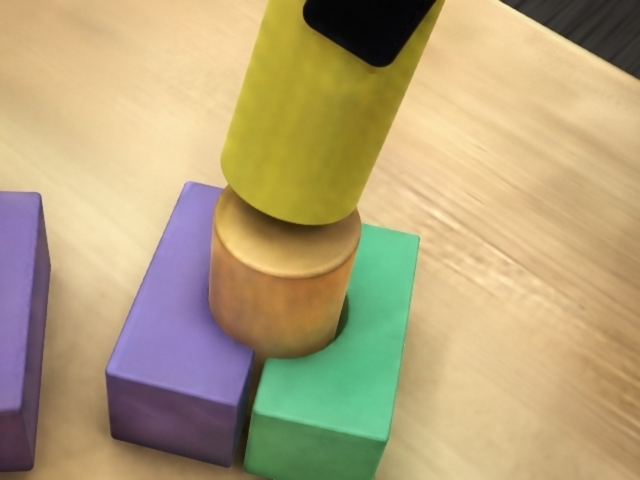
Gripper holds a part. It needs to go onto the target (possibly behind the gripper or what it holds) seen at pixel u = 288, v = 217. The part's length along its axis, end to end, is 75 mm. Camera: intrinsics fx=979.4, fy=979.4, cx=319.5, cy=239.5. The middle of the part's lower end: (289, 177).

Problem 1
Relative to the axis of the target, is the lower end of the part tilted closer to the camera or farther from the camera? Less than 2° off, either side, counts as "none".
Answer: Closer
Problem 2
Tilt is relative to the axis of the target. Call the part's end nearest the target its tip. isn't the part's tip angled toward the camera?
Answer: yes
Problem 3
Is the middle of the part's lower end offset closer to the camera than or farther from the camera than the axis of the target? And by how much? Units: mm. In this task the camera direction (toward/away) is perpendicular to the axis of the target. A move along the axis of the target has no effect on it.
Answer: Farther, 7.8 mm
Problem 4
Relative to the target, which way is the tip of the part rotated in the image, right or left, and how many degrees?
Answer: Left, 10 degrees
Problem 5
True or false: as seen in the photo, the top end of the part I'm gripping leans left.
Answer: False
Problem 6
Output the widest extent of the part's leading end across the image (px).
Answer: 145 px
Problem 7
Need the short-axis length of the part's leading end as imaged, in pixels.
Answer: 84 px
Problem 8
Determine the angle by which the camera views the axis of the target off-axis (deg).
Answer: 41°
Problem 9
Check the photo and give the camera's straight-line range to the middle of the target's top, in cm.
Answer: 25.9 cm
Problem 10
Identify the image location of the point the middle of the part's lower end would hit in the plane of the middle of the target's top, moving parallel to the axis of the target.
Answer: (287, 195)
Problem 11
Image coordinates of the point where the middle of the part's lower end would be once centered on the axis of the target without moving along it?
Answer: (291, 199)
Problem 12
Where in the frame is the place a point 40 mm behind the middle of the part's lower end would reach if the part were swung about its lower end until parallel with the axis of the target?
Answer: (307, 61)
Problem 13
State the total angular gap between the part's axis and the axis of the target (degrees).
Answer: 15°
